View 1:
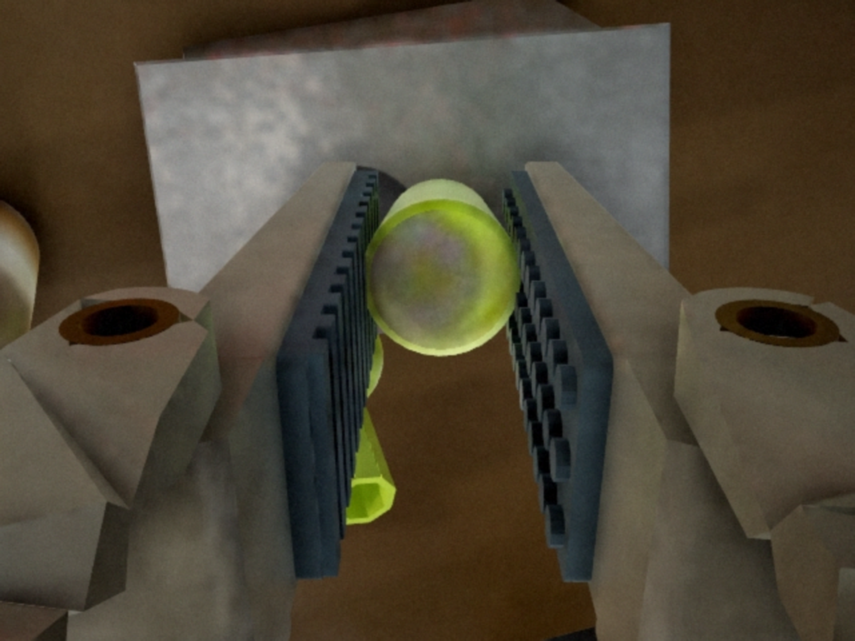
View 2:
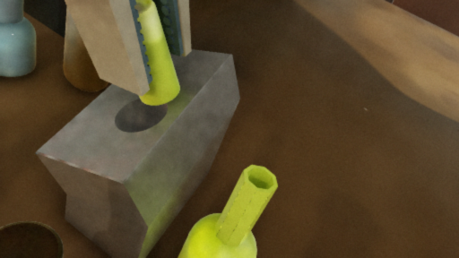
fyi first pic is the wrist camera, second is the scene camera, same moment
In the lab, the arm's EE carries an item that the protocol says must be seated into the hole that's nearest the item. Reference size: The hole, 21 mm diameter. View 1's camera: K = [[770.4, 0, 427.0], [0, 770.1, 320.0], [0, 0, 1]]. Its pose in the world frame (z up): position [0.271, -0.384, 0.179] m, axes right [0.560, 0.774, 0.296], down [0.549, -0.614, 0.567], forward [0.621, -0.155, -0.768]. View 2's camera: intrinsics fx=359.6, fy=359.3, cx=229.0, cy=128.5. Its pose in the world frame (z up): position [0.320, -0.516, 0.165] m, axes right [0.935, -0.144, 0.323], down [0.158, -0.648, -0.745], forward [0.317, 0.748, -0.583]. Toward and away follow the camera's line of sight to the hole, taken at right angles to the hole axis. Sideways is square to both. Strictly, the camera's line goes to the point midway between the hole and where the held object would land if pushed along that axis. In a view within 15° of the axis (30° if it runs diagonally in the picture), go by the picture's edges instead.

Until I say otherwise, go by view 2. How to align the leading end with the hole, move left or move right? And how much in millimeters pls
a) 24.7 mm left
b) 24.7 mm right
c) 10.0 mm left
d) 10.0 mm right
c
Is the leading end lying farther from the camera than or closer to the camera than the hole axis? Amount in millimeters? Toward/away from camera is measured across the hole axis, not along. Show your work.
Leading end at [160, 93], hole at [141, 113]
Gap along the axis ≈ 0.5 mm
Pushed straight in, it lands at [160, 94]
Its miss has a component of 11.4 px farther from the camera
Scale that way ≈ 1.42 px/mm
Offset = 11.4 / 1.42 = 8.0 mm
Final answer: 8.0 mm farther
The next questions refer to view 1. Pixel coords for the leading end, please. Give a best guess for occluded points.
[439, 234]
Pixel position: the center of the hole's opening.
[356, 235]
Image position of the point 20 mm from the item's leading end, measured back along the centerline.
[440, 255]
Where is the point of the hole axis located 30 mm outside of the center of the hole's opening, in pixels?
[331, 269]
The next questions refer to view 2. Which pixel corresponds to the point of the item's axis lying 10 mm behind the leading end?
[153, 73]
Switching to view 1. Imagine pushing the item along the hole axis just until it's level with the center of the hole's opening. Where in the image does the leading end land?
[439, 233]
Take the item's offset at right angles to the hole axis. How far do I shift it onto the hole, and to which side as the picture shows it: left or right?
12.8 mm to the left
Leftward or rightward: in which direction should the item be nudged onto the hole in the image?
Leftward
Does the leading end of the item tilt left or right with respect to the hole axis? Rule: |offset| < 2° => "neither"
neither
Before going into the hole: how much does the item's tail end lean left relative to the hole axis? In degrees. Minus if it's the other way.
0
